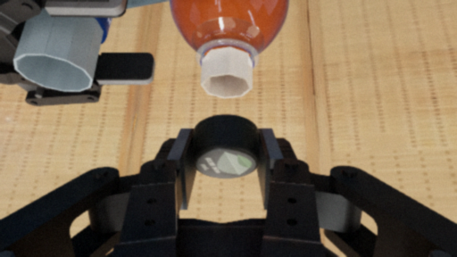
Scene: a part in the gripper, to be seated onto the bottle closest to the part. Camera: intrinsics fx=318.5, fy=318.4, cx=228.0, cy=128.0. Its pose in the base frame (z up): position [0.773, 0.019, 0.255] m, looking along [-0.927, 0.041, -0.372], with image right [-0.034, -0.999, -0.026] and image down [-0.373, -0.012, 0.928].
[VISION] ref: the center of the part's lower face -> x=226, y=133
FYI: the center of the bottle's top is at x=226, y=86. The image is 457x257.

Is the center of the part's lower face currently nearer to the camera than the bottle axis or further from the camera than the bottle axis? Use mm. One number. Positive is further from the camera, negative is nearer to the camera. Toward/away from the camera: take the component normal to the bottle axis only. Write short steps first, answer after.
Leading end at x=226, y=133, bottle at x=226, y=86
Gap along the axis ≈ 22.6 mm
Pushed straight on, it lands at x=227, y=90
Its miss has a component of 4.0 px further from the camera
Scale that way ≈ 0.99 px/mm
Offset = 4.0 / 0.99 = 4.0 mm
So: 4.0
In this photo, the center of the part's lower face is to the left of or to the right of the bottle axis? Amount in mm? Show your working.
Leading end at x=226, y=133, bottle at x=226, y=86
Gap along the axis ≈ 22.6 mm
Pushed straight on, it lands at x=227, y=90
Its miss has a component of 0.6 px to the right
Scale that way ≈ 2.03 px/mm
Offset = 0.6 / 2.03 = 0.3 mm
So: 0.3 mm right
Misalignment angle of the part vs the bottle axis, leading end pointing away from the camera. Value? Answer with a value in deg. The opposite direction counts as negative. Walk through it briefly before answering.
Leading end at x=226, y=133
10 mm back along its center line: x=226, y=151
If it were straight, that would be at x=225, y=153
The difference has a component of 1.4 px nearer to the camera
At about 0.66 px/mm, that's 1.4 / 0.66 = 2.1 mm
Its back end leans asin(2.1 / 10) = 12° that way, so its leading end points further from the camera
So: 12
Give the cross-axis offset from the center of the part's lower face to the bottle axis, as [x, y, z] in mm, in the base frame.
[4.0, 0.1, 0.0]
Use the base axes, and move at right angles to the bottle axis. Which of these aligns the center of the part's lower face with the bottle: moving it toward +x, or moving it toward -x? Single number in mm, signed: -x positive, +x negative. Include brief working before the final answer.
Move to the right ≈ -0.3 mm, along [-0.05, -1.00, 0.00]
Move further from the camera ≈ -4.0 mm, along [-1.00, 0.05, 0.00]
x: -0.3 × -0.05 + -4.0 × -1.0 = 4.0 mm
So: -4.0
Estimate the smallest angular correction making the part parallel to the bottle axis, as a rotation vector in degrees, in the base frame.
[-2, -12, 0]
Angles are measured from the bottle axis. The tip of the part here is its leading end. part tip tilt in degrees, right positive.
-2
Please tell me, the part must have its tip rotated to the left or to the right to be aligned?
To the right.
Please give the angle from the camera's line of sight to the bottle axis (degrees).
61
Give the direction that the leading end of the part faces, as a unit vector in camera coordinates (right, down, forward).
[-0.01, -0.83, 0.56]
